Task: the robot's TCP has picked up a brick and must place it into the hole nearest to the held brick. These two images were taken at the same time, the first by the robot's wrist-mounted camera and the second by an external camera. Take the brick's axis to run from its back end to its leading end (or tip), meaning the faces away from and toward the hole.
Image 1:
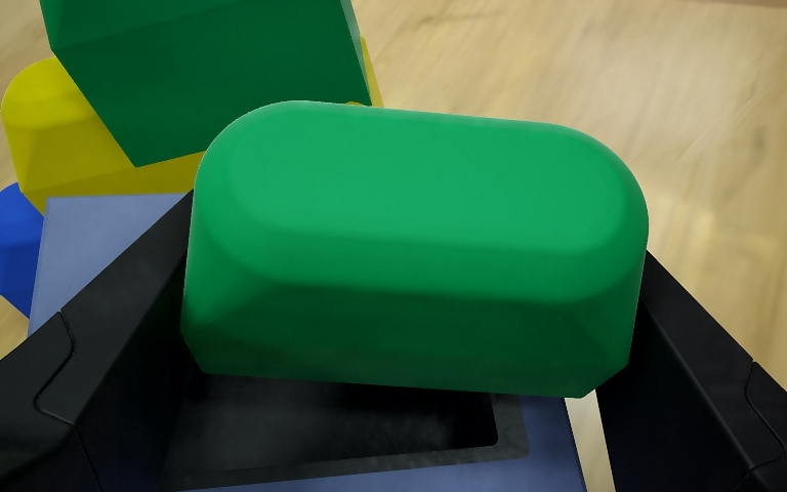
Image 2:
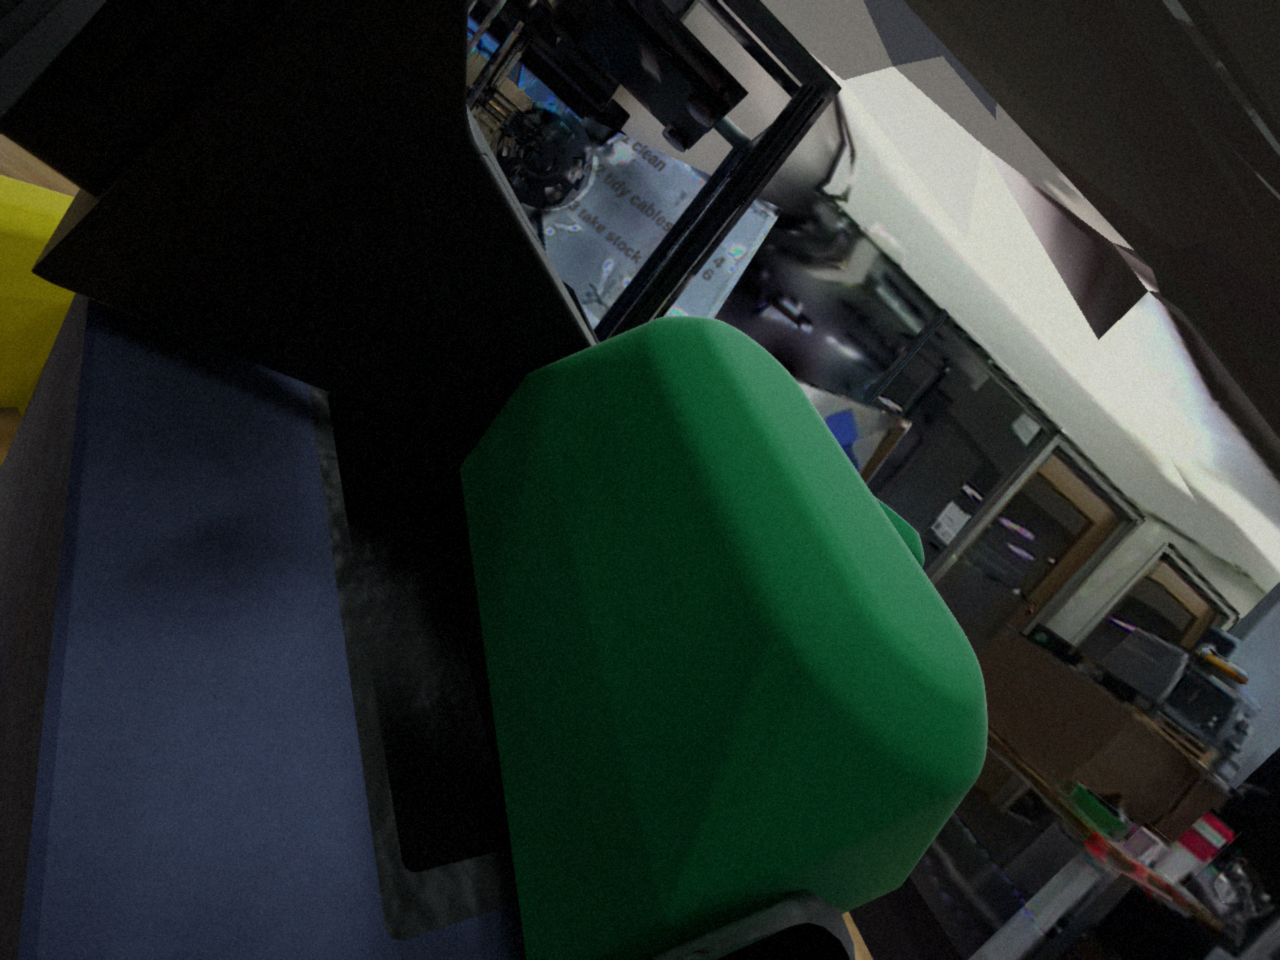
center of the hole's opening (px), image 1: (303, 368)
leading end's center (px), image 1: (400, 296)
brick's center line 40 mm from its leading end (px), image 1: (431, 178)
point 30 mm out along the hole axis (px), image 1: (306, 290)
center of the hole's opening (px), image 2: (470, 591)
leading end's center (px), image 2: (596, 674)
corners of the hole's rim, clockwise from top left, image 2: (326, 389), (505, 442), (631, 816), (404, 875)
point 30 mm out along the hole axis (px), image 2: (613, 457)
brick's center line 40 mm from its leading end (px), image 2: (824, 469)
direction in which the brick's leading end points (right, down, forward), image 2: [-0.60, 0.65, 0.48]
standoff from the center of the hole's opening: 0.0091 m
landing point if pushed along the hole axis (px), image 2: (552, 706)
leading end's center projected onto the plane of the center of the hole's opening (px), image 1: (393, 318)
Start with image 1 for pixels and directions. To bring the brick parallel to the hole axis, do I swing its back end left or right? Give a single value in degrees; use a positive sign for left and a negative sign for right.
-1
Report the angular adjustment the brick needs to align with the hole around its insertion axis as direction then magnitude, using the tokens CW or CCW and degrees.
CCW 9
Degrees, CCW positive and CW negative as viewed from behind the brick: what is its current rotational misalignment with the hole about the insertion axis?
-9°
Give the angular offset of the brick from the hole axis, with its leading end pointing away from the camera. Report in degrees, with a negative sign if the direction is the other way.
+5
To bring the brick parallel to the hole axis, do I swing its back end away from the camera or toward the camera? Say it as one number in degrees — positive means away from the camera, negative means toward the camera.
+5
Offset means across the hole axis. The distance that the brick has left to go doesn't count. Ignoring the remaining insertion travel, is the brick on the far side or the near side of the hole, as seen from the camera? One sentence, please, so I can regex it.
It is on the far side.
